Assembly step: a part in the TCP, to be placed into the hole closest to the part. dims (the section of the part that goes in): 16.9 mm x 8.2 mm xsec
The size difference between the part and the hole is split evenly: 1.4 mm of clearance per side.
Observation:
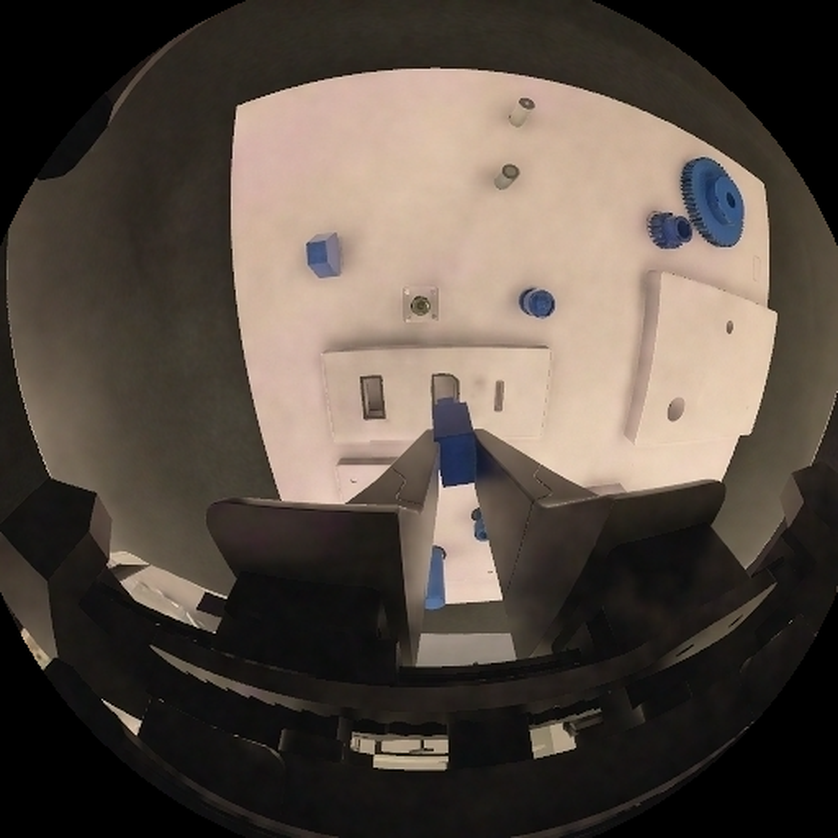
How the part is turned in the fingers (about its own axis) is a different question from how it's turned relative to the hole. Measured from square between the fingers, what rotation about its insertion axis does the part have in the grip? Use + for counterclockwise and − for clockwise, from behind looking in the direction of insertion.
9°
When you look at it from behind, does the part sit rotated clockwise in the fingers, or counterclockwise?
counterclockwise
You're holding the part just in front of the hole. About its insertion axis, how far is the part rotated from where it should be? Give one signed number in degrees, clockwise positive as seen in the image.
-9°
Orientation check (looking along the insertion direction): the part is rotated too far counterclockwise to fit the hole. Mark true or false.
True
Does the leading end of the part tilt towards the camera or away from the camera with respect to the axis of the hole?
towards
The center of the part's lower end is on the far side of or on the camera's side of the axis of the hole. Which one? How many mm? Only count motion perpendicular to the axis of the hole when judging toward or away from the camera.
camera's side, 6.1 mm
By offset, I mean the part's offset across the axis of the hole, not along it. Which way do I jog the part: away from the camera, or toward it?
away
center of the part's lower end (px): [450, 416]
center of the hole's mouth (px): [445, 395]
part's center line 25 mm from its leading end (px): [457, 459]
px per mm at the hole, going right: 2.0
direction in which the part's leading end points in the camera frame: [0.00, -0.55, 0.84]
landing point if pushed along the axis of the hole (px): [444, 384]
